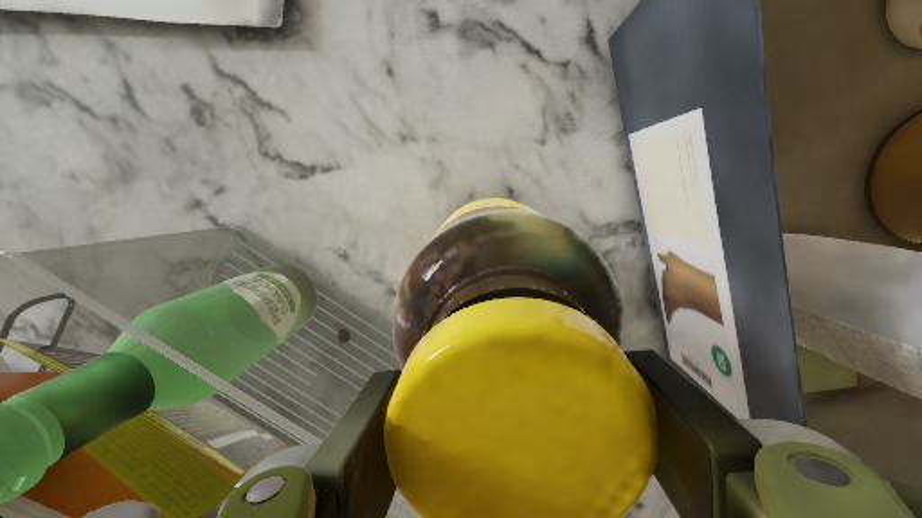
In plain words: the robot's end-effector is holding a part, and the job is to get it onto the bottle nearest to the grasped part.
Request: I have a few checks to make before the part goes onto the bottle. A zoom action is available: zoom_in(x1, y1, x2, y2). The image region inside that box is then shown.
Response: zoom_in(300, 118, 700, 518)
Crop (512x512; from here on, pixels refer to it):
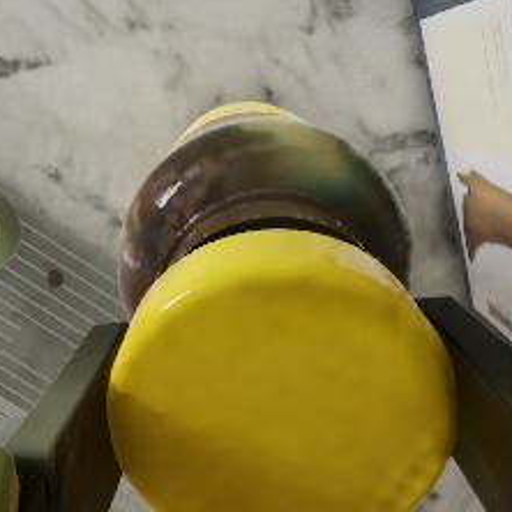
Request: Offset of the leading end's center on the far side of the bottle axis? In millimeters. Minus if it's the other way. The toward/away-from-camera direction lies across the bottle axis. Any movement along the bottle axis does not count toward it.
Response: 3.1
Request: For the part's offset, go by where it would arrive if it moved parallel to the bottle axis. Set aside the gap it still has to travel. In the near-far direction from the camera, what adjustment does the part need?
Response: Move it nearer the camera.
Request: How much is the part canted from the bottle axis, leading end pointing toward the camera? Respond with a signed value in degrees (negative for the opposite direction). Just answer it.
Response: 4
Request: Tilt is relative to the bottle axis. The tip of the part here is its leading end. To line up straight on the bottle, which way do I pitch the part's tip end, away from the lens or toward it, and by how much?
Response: Away from the lens, 4°
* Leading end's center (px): (272, 368)
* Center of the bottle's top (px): (271, 334)
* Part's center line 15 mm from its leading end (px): (281, 431)
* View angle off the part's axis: 38 degrees
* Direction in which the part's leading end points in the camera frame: [0.05, -0.26, 0.96]
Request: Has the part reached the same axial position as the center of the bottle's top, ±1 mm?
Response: No
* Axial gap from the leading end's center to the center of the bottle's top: 6.5 mm
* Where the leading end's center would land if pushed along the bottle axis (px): (269, 349)
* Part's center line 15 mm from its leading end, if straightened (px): (281, 426)
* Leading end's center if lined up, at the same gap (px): (274, 353)
